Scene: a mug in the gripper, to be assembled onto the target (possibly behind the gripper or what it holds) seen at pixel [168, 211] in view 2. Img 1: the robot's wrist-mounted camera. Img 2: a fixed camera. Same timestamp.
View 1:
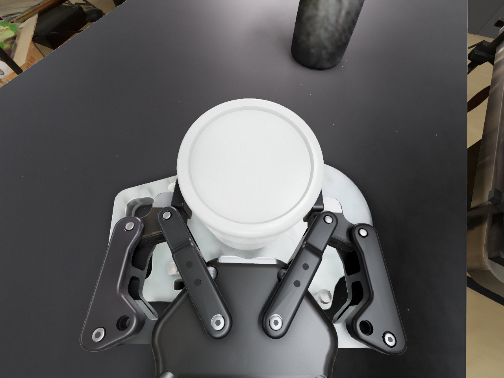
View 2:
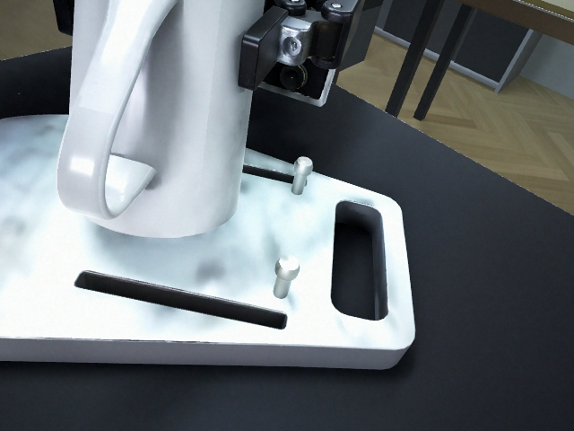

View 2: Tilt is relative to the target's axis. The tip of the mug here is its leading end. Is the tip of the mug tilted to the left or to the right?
The tip is tilted to the left.
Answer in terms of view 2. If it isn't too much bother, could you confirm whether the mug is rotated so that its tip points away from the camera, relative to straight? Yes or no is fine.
No
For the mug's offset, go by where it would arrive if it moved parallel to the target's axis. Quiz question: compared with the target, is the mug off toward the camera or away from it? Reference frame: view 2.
Toward it
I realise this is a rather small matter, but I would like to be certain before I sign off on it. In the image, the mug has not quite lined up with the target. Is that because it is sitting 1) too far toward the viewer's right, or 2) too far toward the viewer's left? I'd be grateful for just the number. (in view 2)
2
